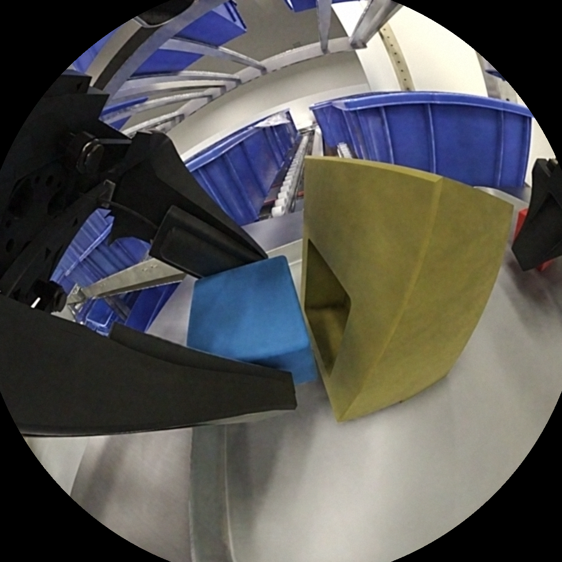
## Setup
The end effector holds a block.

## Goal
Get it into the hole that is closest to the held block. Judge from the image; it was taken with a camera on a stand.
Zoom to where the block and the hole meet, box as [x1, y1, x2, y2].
[140, 200, 410, 470]
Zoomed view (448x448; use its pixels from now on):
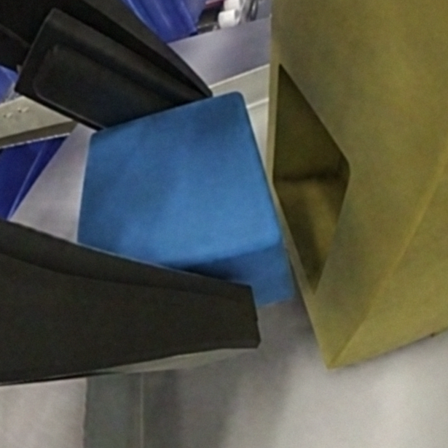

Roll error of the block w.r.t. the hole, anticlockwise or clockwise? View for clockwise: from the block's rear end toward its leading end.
clockwise

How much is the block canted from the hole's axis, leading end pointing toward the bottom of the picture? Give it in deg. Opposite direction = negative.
-7

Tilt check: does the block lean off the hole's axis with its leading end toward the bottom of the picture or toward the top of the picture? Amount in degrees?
up, 7 degrees

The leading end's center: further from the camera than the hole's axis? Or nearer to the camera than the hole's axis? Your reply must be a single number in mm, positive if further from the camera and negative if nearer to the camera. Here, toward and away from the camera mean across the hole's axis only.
-2.4

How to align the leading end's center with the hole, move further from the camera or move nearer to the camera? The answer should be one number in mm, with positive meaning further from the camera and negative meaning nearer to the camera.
2.4

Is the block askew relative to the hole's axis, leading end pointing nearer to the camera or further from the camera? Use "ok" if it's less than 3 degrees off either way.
nearer

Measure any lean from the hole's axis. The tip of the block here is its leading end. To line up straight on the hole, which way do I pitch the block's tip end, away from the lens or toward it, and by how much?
Away from the lens, 11°

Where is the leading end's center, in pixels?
(271,198)

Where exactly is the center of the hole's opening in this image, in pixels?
(298,177)

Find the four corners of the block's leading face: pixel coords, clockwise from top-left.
(240,86), (284,239), (296,298), (264,178)

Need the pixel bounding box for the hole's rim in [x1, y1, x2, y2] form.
[271, 60, 352, 298]

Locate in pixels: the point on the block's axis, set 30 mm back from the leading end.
(145,229)

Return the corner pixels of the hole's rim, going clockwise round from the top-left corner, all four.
(278,60), (352,167), (313,298), (271,181)

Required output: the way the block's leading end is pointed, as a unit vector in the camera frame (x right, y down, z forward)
[0.96, -0.26, -0.04]

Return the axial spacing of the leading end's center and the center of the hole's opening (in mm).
7.6 mm

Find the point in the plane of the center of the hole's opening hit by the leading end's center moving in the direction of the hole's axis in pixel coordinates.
(303,193)

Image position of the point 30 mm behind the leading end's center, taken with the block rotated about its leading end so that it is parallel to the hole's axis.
(135,214)
